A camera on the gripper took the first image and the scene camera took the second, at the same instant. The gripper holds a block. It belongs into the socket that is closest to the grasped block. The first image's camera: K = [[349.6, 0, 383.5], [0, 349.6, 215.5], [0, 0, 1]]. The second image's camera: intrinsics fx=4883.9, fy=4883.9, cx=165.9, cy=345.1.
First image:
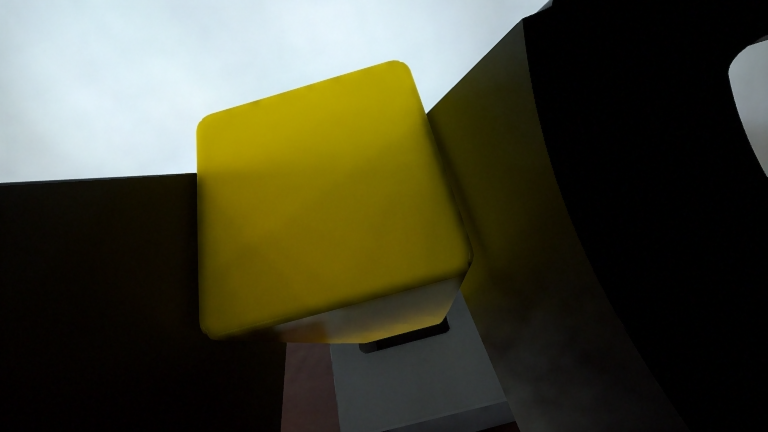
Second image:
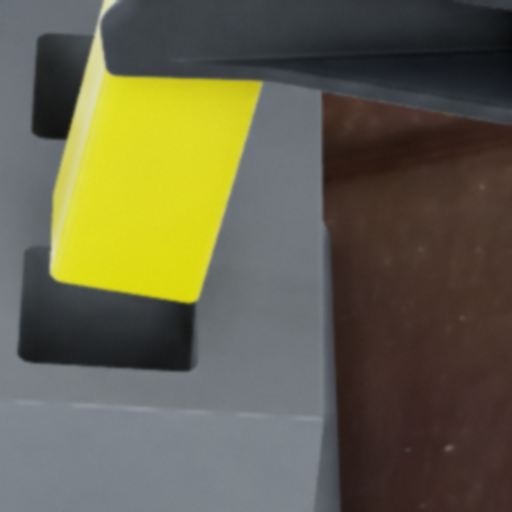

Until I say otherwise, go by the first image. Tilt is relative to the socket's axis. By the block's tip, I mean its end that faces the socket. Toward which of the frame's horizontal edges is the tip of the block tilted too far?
Toward the top edge
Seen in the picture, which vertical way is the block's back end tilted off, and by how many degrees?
Down, 8°
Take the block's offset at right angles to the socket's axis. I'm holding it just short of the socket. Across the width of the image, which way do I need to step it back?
To the left.
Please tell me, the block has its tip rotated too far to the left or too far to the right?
Too far to the left.
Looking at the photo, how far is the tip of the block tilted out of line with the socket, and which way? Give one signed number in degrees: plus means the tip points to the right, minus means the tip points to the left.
-4°
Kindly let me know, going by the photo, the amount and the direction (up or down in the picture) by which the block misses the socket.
Down, 2 mm
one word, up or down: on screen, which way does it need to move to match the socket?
up
